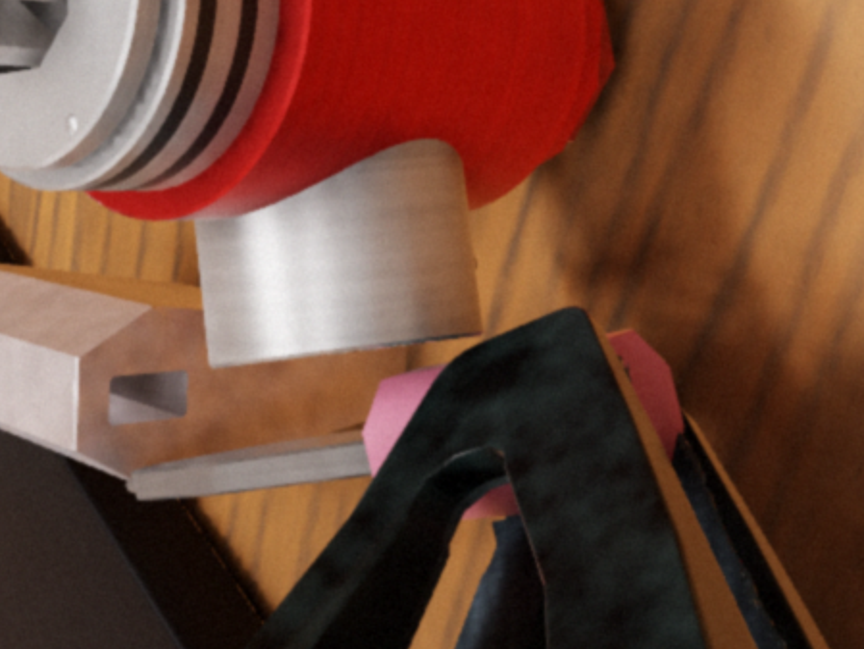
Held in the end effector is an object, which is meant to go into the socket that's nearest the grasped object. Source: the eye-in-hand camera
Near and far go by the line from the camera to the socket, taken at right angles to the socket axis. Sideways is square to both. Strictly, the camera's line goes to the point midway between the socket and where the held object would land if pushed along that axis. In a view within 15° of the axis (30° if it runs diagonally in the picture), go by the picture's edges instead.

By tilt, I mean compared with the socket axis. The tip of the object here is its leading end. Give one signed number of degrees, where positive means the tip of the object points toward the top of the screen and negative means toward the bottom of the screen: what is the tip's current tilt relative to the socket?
-18

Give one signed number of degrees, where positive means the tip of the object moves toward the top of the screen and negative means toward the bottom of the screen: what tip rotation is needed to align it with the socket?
18

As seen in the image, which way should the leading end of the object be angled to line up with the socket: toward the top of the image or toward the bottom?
top

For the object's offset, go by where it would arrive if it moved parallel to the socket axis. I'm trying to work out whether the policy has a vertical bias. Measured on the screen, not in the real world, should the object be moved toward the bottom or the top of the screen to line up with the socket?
Top

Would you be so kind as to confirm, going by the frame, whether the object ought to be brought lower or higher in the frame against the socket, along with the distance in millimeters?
Higher, 9 mm

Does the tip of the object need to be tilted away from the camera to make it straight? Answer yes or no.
yes

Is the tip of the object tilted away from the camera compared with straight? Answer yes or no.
no

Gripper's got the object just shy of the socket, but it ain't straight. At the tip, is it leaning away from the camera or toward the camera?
Toward

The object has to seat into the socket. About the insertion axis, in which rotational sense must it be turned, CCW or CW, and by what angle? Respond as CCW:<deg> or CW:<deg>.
CW:8

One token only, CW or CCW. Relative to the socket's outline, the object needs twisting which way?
CW
